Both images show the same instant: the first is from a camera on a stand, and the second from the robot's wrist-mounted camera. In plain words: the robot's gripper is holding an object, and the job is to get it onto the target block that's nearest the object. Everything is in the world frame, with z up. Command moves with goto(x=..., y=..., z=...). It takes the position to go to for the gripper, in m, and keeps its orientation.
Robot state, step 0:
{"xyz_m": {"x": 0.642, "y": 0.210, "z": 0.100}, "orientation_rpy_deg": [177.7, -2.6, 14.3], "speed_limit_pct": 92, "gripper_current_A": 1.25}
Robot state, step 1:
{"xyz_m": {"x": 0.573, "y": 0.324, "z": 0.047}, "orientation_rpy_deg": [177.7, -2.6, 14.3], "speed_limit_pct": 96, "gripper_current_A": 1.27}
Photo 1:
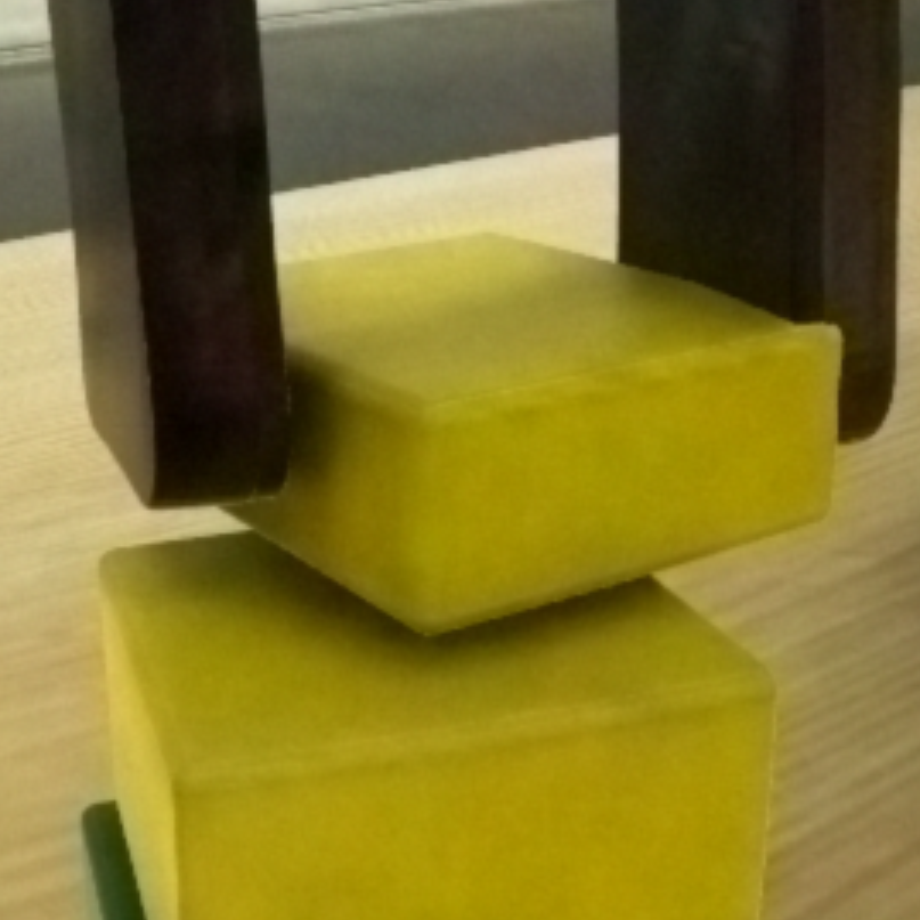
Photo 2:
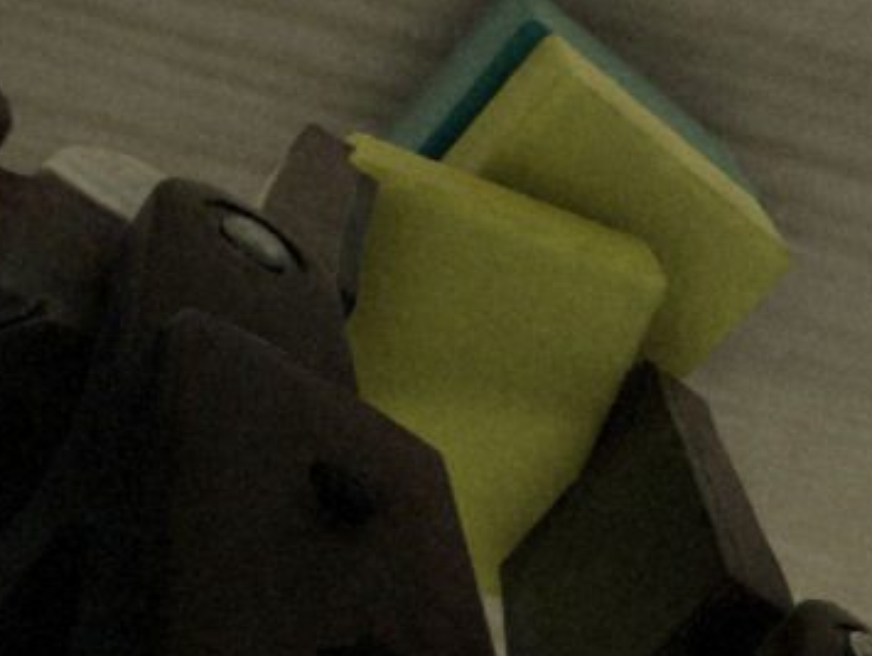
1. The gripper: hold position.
goto(x=0.573, y=0.324, z=0.047)
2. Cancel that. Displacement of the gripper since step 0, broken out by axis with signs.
{"x": -0.069, "y": 0.114, "z": -0.053}
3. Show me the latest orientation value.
[177.7, -2.6, 14.3]
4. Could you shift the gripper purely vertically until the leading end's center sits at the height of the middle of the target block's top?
goto(x=0.573, y=0.324, z=0.045)
